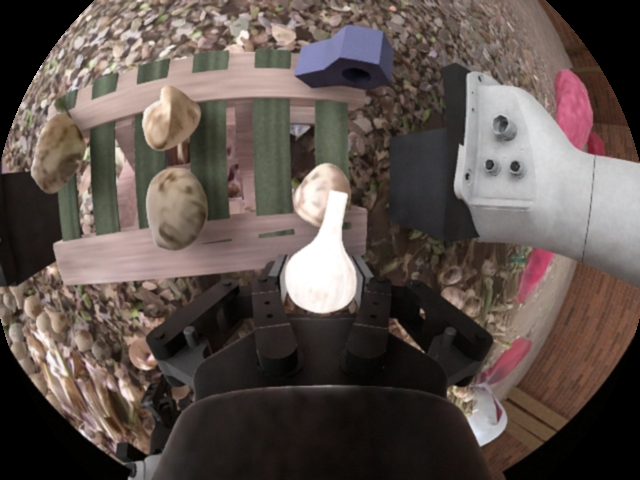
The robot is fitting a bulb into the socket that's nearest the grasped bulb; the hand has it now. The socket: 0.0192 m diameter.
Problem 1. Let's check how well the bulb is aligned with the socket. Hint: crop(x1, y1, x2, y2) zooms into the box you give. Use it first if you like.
crop(170, 20, 470, 320)
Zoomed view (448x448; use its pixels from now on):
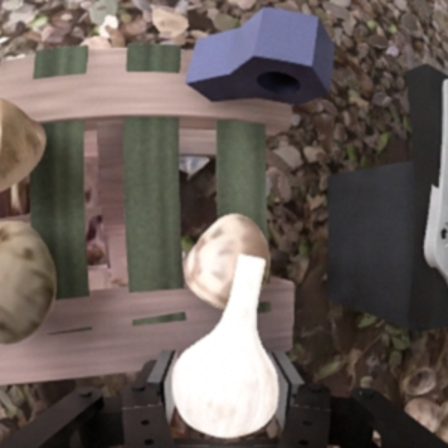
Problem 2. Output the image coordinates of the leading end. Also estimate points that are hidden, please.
[252, 256]
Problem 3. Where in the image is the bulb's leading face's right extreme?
[266, 259]
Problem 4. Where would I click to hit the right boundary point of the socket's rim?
[300, 87]
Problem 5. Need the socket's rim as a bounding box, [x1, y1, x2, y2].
[256, 71, 300, 93]
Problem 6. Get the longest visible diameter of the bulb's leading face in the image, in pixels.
28 px
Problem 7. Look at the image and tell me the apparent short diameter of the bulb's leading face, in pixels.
0 px
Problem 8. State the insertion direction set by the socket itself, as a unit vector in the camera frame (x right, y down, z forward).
[0.18, -0.96, -0.21]
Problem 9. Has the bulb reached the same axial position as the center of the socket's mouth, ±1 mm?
No
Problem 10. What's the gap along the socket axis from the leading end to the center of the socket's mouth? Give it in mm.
78.5 mm
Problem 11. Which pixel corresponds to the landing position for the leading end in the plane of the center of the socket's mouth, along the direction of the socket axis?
[283, 84]
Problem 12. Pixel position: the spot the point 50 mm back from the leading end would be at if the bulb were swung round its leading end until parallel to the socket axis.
[229, 373]
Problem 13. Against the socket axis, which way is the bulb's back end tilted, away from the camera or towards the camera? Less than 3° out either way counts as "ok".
ok
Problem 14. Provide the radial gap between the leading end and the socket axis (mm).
2.2 mm
